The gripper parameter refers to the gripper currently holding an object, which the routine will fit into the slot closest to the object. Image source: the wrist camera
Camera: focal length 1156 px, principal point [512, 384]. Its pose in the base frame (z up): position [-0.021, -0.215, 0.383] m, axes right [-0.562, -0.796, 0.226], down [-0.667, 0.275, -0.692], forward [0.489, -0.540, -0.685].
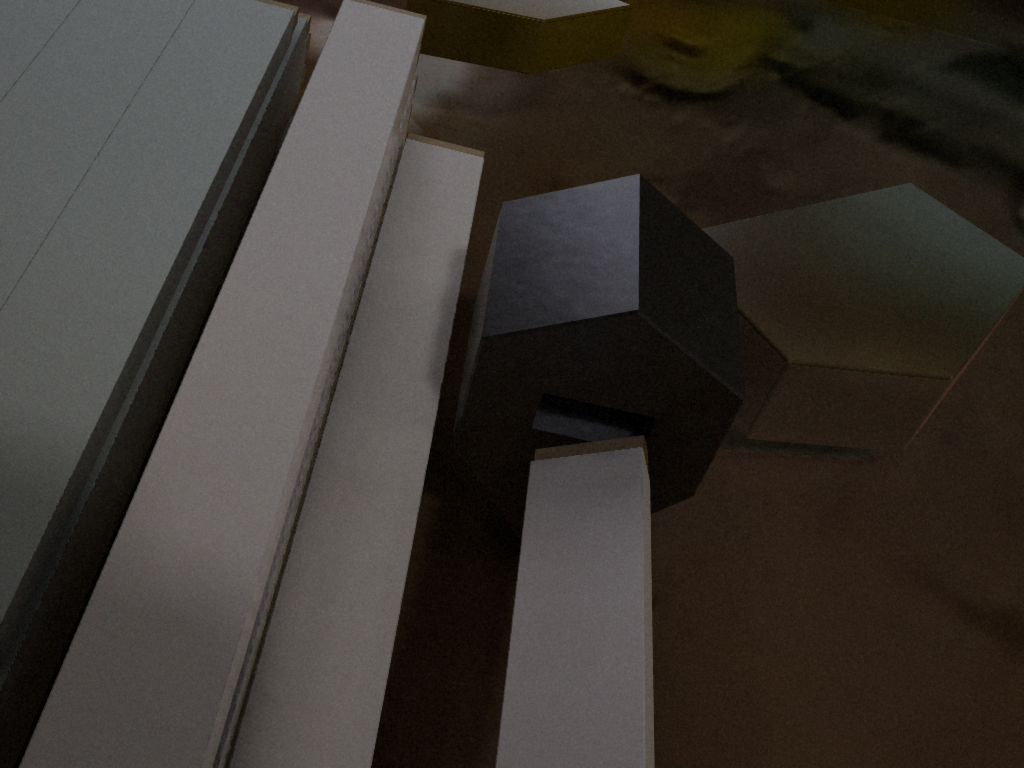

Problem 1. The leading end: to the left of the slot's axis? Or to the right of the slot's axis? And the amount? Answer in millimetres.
Left, 0.2 mm

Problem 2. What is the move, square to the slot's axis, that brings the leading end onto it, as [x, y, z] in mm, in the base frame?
[-0.2, -0.2, -0.3]

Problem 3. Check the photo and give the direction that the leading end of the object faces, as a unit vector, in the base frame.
[0.74, -0.67, -0.13]

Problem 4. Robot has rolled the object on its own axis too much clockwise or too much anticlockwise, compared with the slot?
anticlockwise

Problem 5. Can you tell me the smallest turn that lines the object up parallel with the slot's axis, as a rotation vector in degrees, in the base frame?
[-5, -6, 2]

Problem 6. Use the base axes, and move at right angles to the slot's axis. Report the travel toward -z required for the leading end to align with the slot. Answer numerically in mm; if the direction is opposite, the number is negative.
0.3

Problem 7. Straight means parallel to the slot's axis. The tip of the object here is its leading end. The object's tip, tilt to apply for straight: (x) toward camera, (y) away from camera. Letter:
x

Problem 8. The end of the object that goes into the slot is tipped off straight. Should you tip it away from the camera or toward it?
toward
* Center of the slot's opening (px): [593, 423]
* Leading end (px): [591, 450]
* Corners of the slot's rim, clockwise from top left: [543, 392], [656, 418], [641, 452], [531, 428]
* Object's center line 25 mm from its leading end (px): [587, 534]
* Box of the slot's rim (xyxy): [531, 392, 656, 452]
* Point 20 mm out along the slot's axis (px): [589, 495]
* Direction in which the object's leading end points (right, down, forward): [0.09, -0.58, 0.81]
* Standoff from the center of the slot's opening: 8.2 mm
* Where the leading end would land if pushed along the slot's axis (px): [592, 422]
